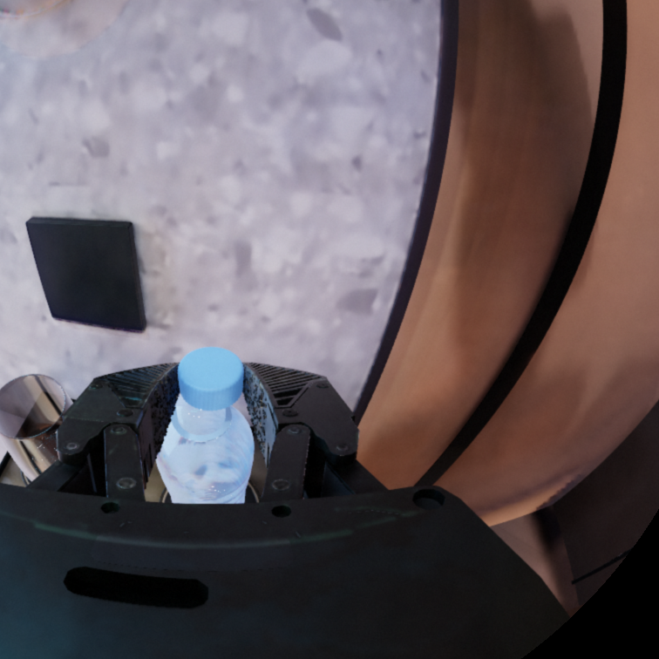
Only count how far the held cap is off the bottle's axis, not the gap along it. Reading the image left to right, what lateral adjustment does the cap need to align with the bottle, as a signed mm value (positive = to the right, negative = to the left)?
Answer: -5.7 mm
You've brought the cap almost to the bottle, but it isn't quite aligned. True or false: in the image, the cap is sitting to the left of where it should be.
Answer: False
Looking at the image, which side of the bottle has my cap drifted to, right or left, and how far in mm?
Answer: Right, 5.7 mm
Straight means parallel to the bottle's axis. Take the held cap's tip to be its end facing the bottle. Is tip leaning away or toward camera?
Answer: toward
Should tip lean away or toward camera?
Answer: away
